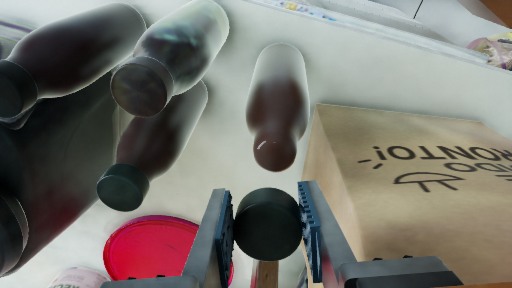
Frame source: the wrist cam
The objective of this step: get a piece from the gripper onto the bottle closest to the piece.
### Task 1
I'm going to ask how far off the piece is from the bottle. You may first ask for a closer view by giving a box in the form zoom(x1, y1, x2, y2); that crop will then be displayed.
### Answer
zoom(170, 90, 330, 250)
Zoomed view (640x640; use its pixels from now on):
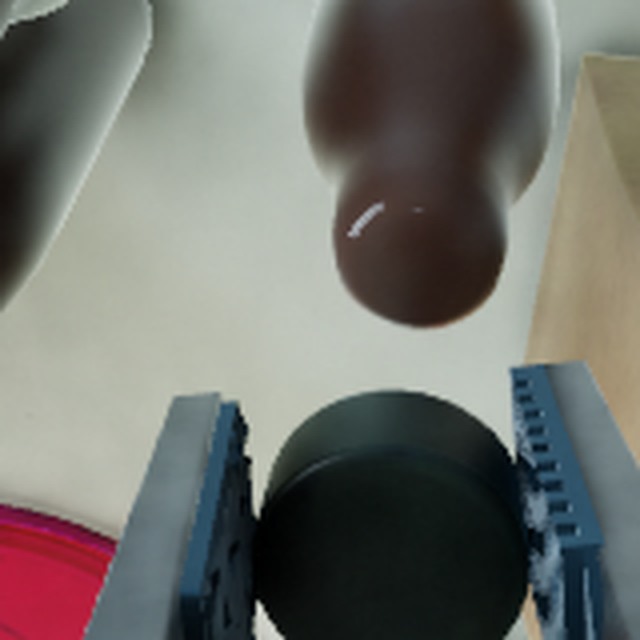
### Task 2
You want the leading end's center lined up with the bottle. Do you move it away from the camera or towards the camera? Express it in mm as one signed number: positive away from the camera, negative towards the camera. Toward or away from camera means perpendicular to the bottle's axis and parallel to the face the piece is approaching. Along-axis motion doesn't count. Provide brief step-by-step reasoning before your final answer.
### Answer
Leading end at (395, 502), bottle at (418, 271)
Gap along the axis ≈ 44.9 mm
Pushed straight on, it lands at (408, 295)
Its miss has a component of 24.5 px away from the camera
Scale that way ≈ 5.54 px/mm
Offset = 24.5 / 5.54 = 4.4 mm
Final answer: -4.4
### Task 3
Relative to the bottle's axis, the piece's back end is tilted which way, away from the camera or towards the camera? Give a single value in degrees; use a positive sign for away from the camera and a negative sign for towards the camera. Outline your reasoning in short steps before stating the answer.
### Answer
Leading end at (395, 502)
10 mm back along its center line: (391, 549)
If it were straight, that would be at (391, 563)
The difference has a component of 12.4 px towards the camera
At about 6.28 px/mm, that's 12.4 / 6.28 = 2.0 mm
Its back end leans asin(2.0 / 10) = 12° that way, so its leading end points away from the camera
Final answer: -12
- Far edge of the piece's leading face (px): (389, 611)
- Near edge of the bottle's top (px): (422, 209)
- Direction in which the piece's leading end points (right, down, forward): [0.09, -0.33, 0.94]
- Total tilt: 11°
